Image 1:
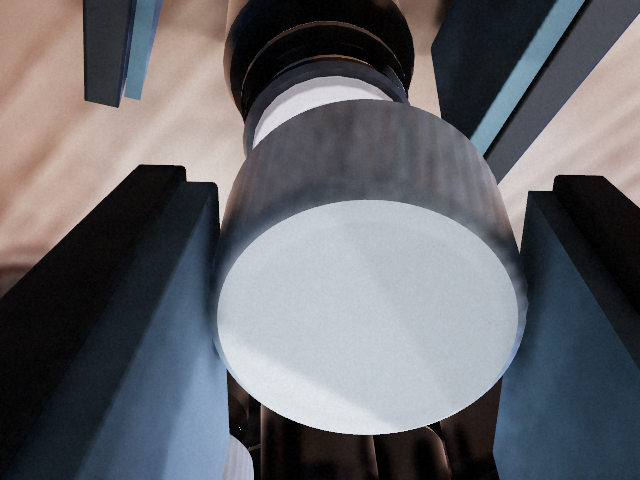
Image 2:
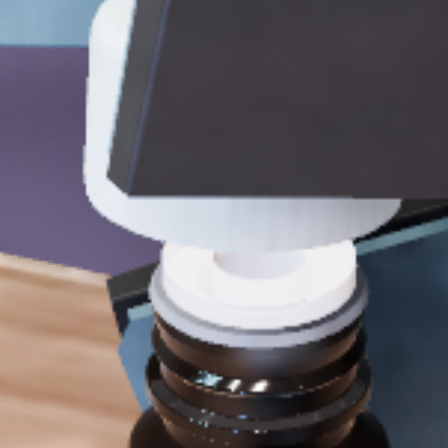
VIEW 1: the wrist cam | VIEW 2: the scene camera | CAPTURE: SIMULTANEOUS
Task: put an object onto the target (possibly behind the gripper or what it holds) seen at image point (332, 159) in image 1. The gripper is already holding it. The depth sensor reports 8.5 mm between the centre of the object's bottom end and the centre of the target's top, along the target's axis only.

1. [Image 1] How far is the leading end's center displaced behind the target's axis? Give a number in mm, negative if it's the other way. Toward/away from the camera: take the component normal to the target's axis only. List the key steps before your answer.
Image 1: leading end at (363, 226), target at (332, 159)
Image 2: leading end at (243, 189), target at (259, 255)
Let g be the gap along the axis, d the offset away from image 1's camera, and s the offset to the right in image 1
s ≈ 2.0 mm
In image 1 it looks 7.1 mm out along the axis: 0.53 g + 0.85 d - 0.02 s = 7.1
In image 2 it looks 5.6 mm out along the axis: 0.86 g - 0.29 d - 0.42 s = 5.6
Solving: g = 8.5 mm, d = 3.1 mm
=> +3.1
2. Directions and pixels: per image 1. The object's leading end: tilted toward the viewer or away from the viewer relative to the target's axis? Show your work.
If it were straight, the object would be seen about 37° from end-on
It's seen about 32° from end-on
Its tail end leans 37 - 32 = 5° toward the viewer, so its leading end points away from the viewer
=> away
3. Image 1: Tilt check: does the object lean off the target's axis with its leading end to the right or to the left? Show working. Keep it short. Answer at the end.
Leading end at (363, 226)
10 mm back along its center line: (364, 286)
If it were straight, that would be at (375, 293)
The difference has a component of 9.1 px to the left
At about 11.28 px/mm, that's 9.1 / 11.28 = 0.8 mm
Its tail end leans asin(0.8 / 10) = 5° that way, so its leading end points to the right
=> right
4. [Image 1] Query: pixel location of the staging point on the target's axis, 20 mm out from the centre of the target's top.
(350, 282)
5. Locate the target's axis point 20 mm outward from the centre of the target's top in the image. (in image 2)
(259, 52)
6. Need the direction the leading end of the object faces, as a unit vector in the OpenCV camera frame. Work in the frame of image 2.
[-0.02, 0.92, 0.39]
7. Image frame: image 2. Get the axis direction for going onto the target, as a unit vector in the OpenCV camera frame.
[0.02, 0.87, 0.50]
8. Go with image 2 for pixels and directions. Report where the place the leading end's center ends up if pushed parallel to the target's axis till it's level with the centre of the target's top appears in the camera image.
(243, 275)
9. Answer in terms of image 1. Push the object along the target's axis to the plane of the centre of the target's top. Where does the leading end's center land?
(354, 179)
